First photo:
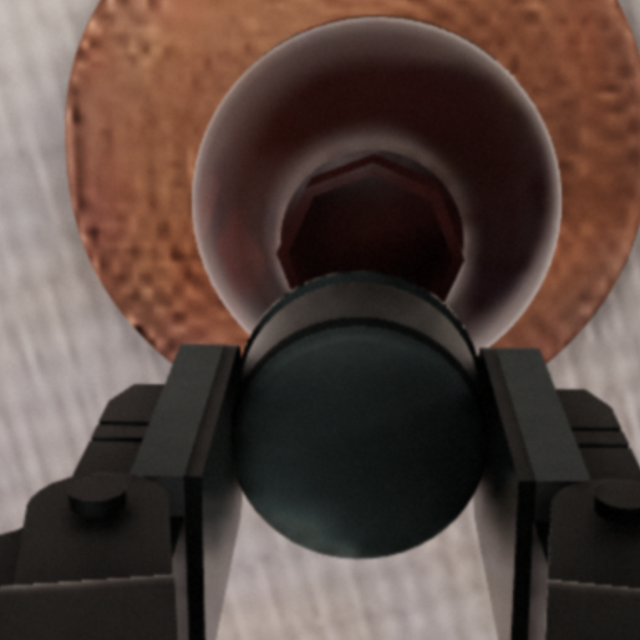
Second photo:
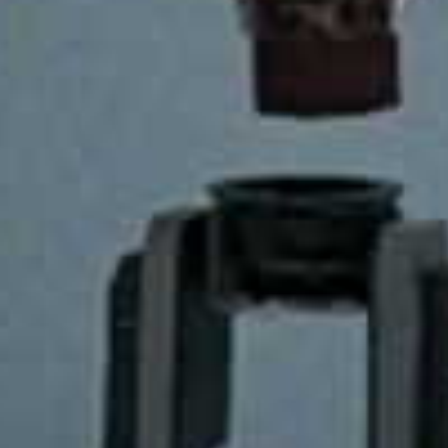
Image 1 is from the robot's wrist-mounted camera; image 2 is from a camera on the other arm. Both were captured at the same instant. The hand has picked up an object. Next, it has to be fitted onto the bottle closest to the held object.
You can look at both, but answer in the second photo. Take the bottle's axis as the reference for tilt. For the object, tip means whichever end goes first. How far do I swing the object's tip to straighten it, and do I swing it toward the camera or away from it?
6°, toward the camera
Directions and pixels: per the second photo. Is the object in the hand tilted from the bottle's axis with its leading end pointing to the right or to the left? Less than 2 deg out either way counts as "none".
right
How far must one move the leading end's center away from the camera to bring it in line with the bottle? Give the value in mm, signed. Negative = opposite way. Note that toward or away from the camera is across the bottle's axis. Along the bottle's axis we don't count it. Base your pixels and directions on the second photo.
+14.2
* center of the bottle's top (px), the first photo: [369, 255]
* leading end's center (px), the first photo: [359, 386]
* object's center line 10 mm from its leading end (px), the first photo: [358, 418]
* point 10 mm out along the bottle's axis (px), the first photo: [368, 269]
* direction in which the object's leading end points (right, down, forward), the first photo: [0.03, -0.26, 0.97]
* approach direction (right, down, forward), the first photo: [0.05, -0.14, 0.99]
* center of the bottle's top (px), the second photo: [326, 105]
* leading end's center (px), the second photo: [305, 186]
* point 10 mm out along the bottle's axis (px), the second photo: [329, 167]
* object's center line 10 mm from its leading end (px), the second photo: [305, 251]
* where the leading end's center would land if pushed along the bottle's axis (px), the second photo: [302, 124]
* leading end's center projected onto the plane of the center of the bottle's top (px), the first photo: [361, 368]
